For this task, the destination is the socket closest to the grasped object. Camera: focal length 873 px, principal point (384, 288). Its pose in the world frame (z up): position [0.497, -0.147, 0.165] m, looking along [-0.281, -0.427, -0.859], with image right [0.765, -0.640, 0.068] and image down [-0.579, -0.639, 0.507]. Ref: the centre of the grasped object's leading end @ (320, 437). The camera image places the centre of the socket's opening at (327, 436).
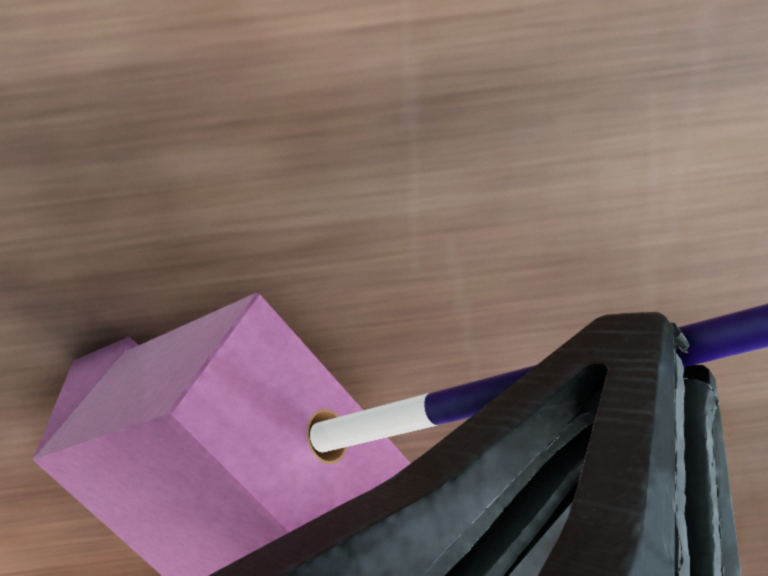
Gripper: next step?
Tilt the grasped object's rear end 4 deg nearer to the camera, pivoting on its leading end. Move the grasped object 3 mm further from the camera. Then push it straight in.
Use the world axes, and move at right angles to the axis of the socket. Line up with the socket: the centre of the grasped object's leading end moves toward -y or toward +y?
-y
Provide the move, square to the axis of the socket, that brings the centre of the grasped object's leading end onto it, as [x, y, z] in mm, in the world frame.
[0.8, -1.9, -1.5]
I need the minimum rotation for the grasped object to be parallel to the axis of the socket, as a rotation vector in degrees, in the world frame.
[-1, -3, 3]
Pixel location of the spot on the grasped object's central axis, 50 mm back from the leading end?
(563, 376)
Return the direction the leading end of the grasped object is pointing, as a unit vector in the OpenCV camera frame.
[-0.76, 0.28, 0.59]
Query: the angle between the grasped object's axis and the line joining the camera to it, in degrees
47 deg
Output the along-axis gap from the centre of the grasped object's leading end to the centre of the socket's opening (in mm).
1 mm
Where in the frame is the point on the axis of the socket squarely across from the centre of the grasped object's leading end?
(330, 435)
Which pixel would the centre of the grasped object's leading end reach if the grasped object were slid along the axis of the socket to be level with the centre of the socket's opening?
(317, 438)
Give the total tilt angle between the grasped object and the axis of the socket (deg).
4 deg
